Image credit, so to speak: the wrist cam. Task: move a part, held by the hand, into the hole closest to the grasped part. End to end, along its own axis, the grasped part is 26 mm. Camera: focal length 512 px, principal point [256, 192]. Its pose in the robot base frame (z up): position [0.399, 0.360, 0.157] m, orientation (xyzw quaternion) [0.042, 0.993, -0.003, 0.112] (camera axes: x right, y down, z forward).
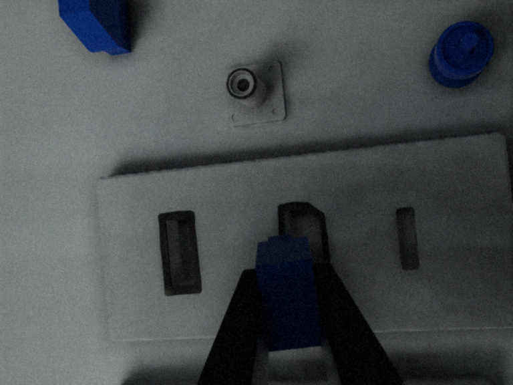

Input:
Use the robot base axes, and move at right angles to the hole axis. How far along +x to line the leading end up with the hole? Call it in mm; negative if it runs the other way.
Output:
-4
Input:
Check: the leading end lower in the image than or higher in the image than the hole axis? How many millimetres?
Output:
Lower, 5 mm
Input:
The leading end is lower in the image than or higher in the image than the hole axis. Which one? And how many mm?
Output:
Lower, 5 mm
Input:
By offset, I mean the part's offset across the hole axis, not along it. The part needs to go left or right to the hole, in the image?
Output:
Right
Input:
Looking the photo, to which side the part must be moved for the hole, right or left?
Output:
Right
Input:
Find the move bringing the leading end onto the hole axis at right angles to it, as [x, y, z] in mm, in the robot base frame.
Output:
[-4.1, -5.0, 0.0]
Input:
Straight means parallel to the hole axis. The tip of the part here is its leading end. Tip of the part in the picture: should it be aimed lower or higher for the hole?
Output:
lower
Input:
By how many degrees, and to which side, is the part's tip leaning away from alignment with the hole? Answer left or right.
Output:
10 degrees, left
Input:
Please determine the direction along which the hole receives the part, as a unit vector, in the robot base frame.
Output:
[0.00, 0.00, -1.00]
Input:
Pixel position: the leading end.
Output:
[287, 263]
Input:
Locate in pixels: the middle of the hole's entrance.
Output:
[302, 242]
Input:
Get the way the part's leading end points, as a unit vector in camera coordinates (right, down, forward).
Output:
[0.04, -0.23, 0.97]
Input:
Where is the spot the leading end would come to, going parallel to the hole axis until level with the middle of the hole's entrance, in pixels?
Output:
[289, 261]
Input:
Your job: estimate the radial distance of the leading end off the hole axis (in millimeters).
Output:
7 mm
